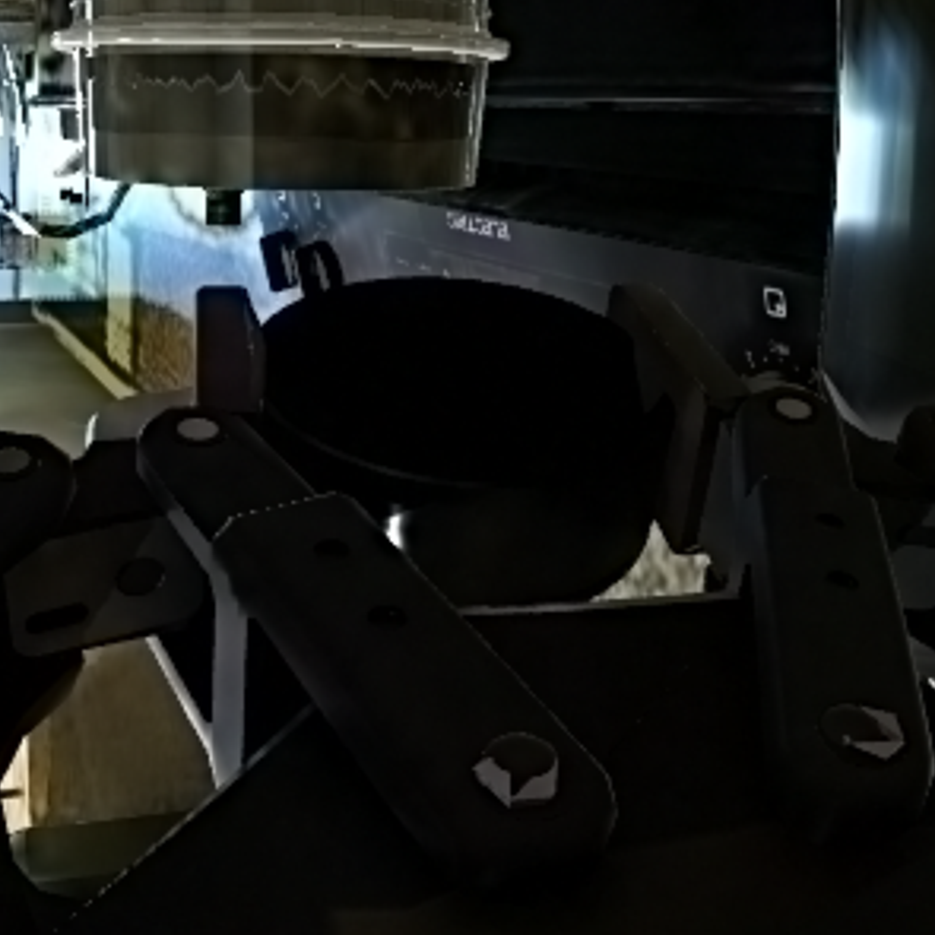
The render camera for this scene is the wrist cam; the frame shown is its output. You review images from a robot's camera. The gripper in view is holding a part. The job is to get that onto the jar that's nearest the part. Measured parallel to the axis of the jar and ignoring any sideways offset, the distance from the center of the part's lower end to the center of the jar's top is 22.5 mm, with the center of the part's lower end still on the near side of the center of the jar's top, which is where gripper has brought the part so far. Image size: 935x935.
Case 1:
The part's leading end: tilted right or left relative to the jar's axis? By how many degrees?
2 degrees right
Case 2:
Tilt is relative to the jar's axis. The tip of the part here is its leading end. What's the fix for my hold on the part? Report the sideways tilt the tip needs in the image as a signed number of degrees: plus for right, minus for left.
-2°
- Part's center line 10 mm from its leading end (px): (453, 435)
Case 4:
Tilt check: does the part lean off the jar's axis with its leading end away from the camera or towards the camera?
Towards
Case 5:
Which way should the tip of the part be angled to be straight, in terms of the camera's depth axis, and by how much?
Away from the camera, 16°
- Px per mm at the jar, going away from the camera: 0.8
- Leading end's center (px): (461, 366)
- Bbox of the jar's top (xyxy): [80, 165, 475, 192]
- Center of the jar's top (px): (278, 176)
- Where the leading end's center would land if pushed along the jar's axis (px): (469, 183)
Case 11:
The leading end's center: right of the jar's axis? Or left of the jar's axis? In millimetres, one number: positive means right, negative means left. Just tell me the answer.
23.5
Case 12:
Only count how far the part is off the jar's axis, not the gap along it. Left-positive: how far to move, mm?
23.5 mm
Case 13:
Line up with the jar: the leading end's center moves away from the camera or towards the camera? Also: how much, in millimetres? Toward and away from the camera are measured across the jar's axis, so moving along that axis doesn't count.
Can't tell exactly from this view: probably between 7.0 mm towards and 10.0 mm away. I'd look again from closer, or from another side.
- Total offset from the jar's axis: 23.6 mm
